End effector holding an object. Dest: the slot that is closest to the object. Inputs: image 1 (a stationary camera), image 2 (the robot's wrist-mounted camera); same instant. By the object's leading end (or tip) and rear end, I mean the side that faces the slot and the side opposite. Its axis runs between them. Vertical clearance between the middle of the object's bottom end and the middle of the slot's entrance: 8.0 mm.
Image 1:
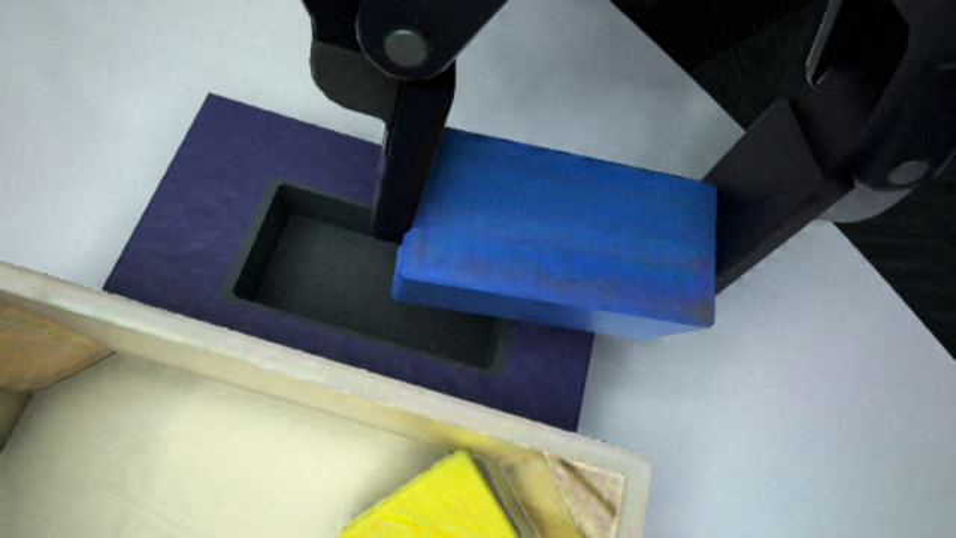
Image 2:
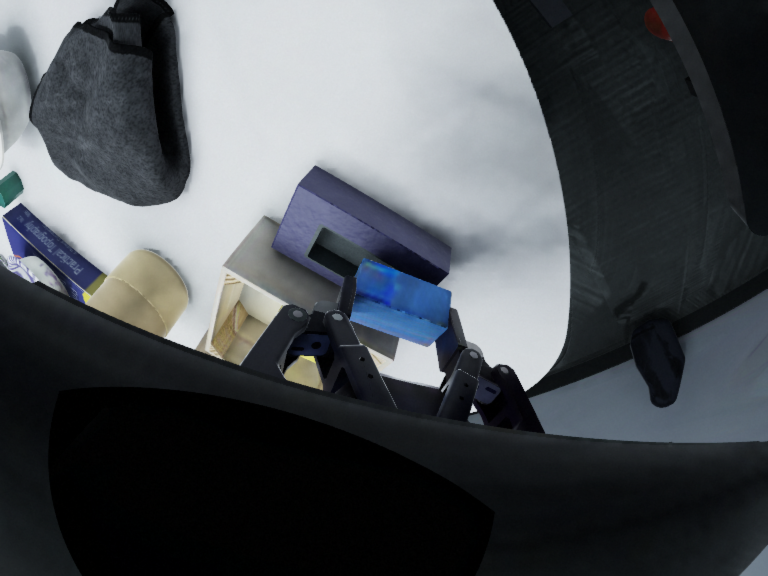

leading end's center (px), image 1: (529, 258)
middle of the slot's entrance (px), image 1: (382, 273)
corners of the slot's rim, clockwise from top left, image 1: (280, 182), (520, 254), (491, 371), (229, 295)
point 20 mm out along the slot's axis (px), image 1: (381, 239)
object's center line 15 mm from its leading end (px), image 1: (549, 242)
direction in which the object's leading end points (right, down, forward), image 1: [-0.20, 0.20, 0.96]
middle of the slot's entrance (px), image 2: (354, 264)
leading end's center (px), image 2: (401, 286)
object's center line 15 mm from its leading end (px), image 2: (397, 306)
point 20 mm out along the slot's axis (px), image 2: (345, 285)
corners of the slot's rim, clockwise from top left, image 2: (322, 226), (404, 274), (382, 298), (306, 256)
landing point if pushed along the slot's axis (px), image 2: (403, 278)
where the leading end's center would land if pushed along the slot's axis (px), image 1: (521, 270)
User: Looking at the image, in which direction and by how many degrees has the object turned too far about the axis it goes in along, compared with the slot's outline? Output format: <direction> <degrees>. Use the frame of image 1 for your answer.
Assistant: counterclockwise 9
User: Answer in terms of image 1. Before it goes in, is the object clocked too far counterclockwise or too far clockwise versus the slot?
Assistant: counterclockwise
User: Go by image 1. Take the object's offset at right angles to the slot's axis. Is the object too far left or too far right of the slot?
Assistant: right
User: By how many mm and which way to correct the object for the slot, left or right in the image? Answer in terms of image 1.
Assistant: 31.2 mm left
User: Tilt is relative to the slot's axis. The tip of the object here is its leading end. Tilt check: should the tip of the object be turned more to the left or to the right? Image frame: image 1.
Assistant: right
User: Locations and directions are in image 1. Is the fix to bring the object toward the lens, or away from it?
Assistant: Toward the lens, 11.3 mm.
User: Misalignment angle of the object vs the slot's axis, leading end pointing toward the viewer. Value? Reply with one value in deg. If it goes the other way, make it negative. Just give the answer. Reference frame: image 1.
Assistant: -7
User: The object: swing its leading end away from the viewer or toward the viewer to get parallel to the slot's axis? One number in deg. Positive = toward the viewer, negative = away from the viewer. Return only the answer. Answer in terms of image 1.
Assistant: 7
